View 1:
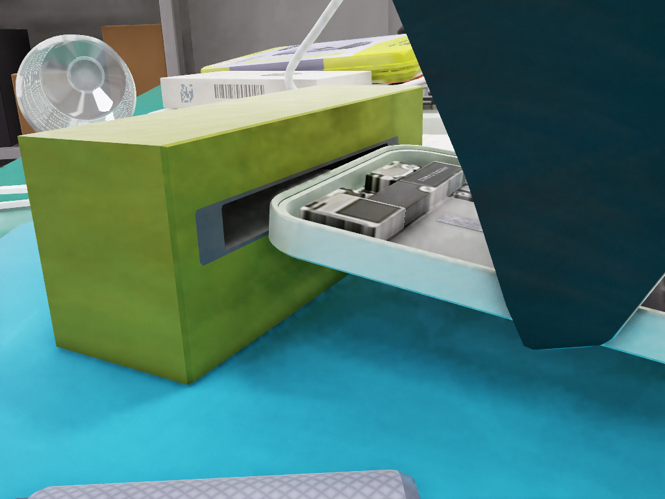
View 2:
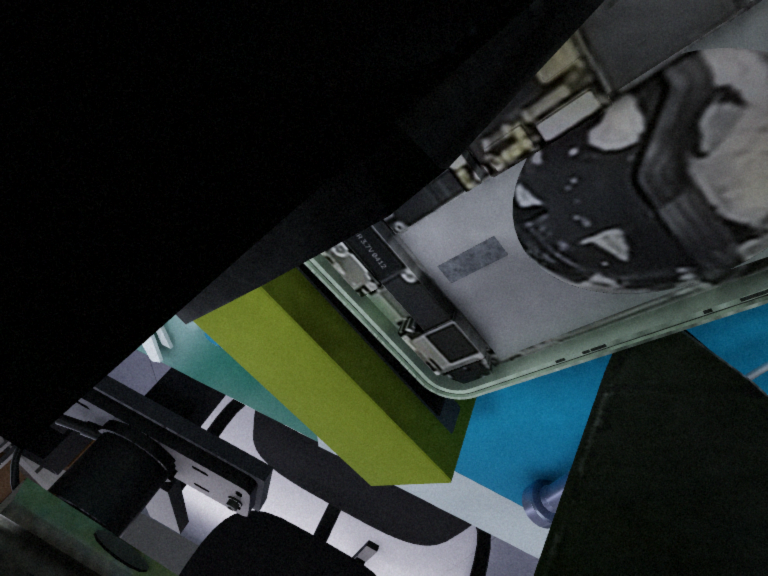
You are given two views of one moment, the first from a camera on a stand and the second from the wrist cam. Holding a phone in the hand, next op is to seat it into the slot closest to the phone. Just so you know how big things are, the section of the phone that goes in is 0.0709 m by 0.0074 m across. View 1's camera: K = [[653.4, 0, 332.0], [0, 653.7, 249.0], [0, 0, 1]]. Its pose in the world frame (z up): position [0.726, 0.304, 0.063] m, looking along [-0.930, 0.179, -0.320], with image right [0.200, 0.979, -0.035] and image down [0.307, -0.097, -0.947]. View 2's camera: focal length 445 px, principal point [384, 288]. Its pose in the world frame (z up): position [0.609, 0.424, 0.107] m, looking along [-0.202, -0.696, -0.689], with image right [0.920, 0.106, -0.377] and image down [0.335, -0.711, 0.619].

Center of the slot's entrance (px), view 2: [368, 324]
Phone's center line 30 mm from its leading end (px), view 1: [460, 210]
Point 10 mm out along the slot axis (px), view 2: [392, 314]
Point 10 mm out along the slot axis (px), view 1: [361, 190]
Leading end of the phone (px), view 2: [367, 317]
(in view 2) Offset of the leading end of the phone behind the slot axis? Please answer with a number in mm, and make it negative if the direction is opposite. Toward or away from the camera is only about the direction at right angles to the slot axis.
-1.6
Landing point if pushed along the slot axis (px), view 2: [361, 320]
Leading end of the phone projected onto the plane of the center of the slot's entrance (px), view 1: [326, 181]
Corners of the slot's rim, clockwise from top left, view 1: [221, 205], [387, 142], [387, 173], [225, 250]
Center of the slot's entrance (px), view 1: [321, 186]
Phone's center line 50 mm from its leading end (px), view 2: [530, 231]
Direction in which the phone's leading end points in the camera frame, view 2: [-0.72, 0.40, 0.57]
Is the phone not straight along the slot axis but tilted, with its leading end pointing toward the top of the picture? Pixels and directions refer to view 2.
No
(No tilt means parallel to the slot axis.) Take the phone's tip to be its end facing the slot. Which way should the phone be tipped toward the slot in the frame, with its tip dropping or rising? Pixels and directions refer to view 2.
rising
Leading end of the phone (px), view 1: [335, 182]
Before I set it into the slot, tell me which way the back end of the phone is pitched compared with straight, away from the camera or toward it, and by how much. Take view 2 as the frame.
Away from the camera by 6°
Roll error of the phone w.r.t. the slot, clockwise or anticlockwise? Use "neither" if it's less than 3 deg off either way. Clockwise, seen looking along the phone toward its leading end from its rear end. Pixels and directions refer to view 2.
neither
